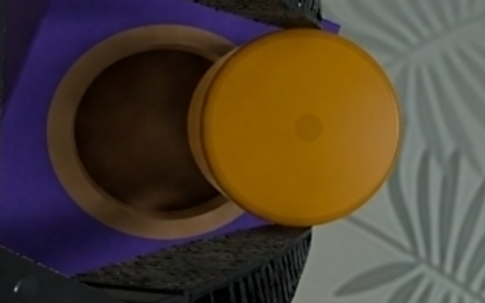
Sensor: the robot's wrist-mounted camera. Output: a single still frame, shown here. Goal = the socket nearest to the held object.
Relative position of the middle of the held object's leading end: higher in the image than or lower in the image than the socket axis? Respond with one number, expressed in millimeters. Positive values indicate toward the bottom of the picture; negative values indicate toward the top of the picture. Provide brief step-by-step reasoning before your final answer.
Leading end at [280, 125], socket at [174, 132]
Gap along the axis ≈ 19.5 mm
Pushed straight in, it lands at [268, 124]
Its miss has a component of 6.7 px toward the top of the picture
Scale that way ≈ 3.02 px/mm
Offset = 6.7 / 3.02 = 2.2 mm
Final answer: -2.2
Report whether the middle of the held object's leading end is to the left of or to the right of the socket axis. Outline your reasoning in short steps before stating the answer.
Leading end at [280, 125], socket at [174, 132]
Gap along the axis ≈ 19.5 mm
Pushed straight in, it lands at [268, 124]
Its miss has a component of 93.1 px to the right
Scale that way ≈ 3.24 px/mm
Offset = 93.1 / 3.24 = 28.7 mm
Final answer: right
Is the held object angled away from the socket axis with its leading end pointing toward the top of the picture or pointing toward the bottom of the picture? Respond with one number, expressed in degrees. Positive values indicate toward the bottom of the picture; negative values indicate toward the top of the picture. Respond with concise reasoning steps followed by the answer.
Leading end at [280, 125]
30 mm back along its center line: [303, 127]
If it were straight, that would be at [303, 127]
The difference has a component of 0.0 px toward the top of the picture
At about 3.58 px/mm, that's 0.0 / 3.58 = 0.0 mm
Its back end leans asin(0.0 / 30) = 0° that way
Final answer: 0
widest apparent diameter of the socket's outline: 196 px
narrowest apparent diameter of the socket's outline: 176 px
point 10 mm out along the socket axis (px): [177, 132]
